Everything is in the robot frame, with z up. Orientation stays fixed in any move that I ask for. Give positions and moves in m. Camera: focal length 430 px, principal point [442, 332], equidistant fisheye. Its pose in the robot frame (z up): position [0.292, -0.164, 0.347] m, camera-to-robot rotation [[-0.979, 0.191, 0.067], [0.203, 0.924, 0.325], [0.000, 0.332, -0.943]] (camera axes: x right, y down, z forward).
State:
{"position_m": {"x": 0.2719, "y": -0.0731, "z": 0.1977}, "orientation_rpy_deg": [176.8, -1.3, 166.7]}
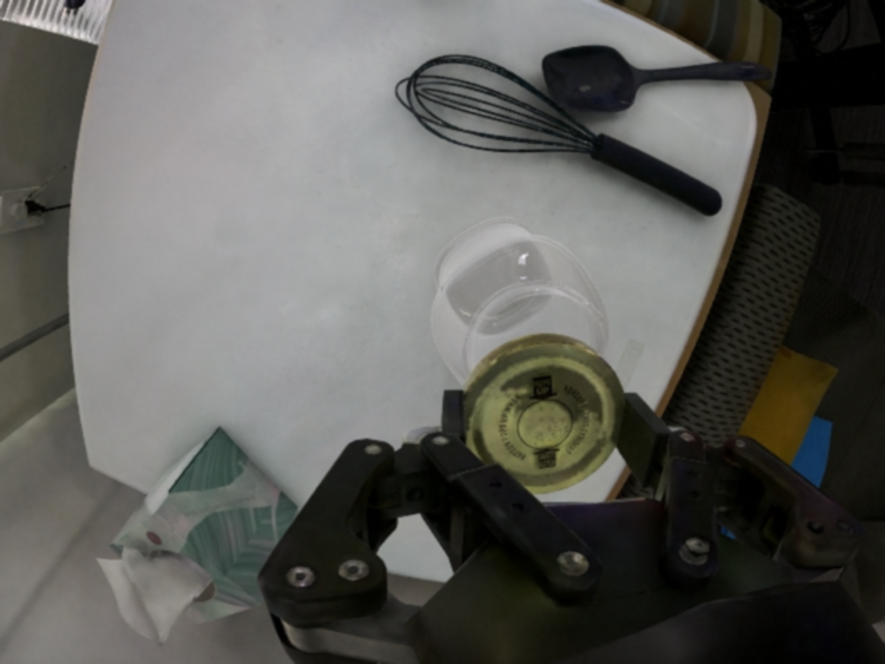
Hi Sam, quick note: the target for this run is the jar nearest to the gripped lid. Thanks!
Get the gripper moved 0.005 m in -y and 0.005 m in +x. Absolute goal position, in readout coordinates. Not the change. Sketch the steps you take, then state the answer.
Now at {"x": 0.2719, "y": -0.0731, "z": 0.1977}
Move by {"x": 0.0050, "y": -0.0050, "z": 0.0000}
x: 0.2719 + 0.0050 = 0.2769
y: -0.0731 - 0.0050 = -0.0781
z: 0.1977 + 0.0000 = 0.1977
Final answer: {"x": 0.2769, "y": -0.0781, "z": 0.1977}

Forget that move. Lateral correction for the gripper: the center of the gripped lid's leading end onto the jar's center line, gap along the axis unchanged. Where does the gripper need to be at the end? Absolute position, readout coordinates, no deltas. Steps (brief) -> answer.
Now at {"x": 0.2719, "y": -0.0731, "z": 0.1977}
Move by {"x": -0.0045, "y": -0.0179, "z": 0.0000}
x: 0.2719 - 0.0045 = 0.2674
y: -0.0731 - 0.0179 = -0.0910
z: 0.1977 + 0.0000 = 0.1977
Final answer: {"x": 0.2674, "y": -0.0910, "z": 0.1977}
